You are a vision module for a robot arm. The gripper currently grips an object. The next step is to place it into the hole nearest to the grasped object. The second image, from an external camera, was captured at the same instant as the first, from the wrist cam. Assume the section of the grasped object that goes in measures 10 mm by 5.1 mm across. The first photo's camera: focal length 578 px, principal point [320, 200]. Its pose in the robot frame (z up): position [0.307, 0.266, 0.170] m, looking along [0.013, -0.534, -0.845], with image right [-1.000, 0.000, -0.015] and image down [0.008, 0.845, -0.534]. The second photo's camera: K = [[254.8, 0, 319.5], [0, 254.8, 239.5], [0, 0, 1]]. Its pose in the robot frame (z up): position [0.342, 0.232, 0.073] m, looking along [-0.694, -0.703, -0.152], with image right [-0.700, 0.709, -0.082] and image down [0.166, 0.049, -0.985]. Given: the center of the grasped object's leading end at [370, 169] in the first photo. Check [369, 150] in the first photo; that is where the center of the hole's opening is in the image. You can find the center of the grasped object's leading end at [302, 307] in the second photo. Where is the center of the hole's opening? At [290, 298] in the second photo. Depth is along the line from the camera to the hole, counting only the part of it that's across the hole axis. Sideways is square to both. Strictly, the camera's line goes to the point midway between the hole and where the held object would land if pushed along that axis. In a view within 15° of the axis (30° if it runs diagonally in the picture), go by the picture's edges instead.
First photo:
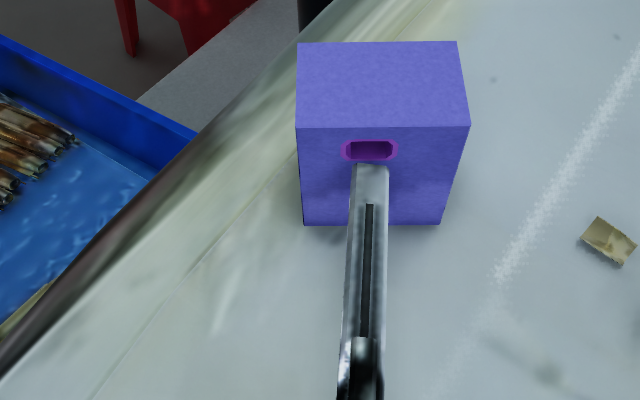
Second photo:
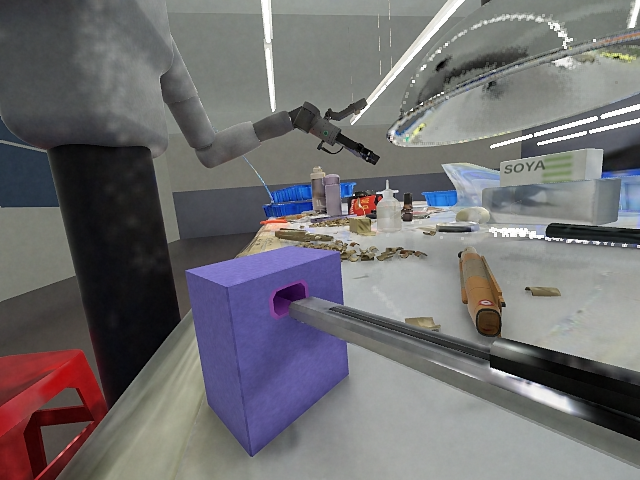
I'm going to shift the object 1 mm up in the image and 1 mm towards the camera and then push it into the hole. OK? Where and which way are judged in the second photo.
No. Tilt the object's tail end 6 deg away from the camera, pivoting on its leading end. Turn it 5 deg counterclockwise, as seen from its tail end. Then make that move, and push it straight in.
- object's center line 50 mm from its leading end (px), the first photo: [362, 345]
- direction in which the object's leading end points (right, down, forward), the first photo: [0.09, -0.81, 0.58]
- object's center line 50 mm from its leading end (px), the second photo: [494, 374]
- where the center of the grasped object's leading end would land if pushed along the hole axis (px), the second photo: [291, 303]
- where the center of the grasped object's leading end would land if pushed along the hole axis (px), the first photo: [369, 153]
